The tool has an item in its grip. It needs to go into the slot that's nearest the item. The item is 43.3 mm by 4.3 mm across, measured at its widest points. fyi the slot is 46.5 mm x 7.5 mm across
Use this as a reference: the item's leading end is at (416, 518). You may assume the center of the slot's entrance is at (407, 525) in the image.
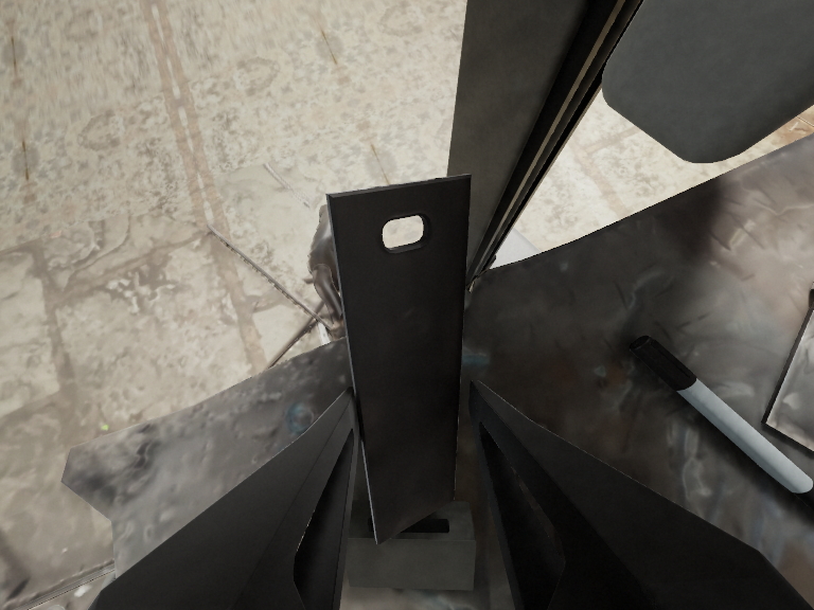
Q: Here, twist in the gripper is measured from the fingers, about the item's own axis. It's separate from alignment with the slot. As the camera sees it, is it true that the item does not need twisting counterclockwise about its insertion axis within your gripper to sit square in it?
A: Yes
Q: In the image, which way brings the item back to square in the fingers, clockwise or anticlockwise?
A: clockwise
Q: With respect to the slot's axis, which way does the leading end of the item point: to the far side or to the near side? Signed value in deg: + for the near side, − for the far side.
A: -6
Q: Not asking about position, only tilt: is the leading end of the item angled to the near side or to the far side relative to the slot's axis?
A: far side
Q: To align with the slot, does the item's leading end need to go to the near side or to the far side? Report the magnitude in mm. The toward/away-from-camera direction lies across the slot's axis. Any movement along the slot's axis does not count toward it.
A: far side, 11.8 mm
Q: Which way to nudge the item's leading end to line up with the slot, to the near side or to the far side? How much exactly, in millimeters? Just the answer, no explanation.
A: far side, 11.8 mm
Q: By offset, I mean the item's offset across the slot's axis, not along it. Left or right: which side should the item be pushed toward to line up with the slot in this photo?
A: left
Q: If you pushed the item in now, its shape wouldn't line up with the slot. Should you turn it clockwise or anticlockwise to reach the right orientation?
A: Turn it clockwise.
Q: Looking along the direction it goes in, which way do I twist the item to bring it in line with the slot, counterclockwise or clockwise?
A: Twist it 29° clockwise.
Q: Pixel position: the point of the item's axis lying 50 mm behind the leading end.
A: (414, 450)
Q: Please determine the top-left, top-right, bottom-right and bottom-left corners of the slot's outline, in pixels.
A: (368, 517), (448, 518), (449, 533), (365, 531)
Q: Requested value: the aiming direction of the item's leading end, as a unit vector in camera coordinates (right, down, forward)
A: [0.03, 0.90, 0.44]
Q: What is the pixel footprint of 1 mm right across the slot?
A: 1.8
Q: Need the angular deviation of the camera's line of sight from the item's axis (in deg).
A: 28°
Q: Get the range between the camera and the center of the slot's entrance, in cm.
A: 20.7 cm
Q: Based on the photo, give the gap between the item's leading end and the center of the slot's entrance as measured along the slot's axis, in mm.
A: 23.4 mm
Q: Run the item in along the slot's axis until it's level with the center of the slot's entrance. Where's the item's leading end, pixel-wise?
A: (418, 548)
